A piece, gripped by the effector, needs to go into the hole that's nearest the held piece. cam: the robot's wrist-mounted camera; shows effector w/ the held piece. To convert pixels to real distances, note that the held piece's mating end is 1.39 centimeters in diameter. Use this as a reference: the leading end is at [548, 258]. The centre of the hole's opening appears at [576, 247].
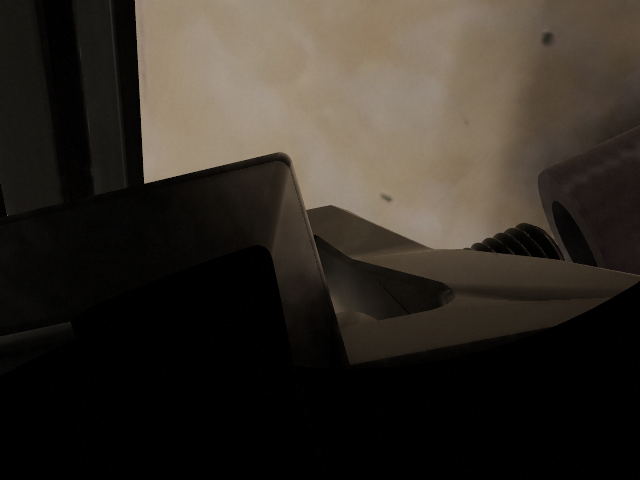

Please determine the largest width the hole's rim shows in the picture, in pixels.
104

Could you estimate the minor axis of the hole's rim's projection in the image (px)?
22

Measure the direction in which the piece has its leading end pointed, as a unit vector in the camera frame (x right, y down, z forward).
[0.91, -0.38, 0.15]

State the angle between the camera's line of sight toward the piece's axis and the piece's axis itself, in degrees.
66

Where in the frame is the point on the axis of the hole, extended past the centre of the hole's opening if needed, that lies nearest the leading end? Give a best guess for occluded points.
[538, 264]

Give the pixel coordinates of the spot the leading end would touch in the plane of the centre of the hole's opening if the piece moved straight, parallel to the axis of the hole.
[589, 240]

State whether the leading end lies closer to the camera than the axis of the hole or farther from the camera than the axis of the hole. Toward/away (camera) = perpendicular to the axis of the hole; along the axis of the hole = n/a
Closer

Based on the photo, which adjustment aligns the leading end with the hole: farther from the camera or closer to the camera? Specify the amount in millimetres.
10.8 mm farther

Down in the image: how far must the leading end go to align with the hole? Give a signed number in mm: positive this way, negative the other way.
+0.2

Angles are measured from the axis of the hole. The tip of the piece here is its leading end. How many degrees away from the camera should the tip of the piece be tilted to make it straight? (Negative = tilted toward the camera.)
-15°
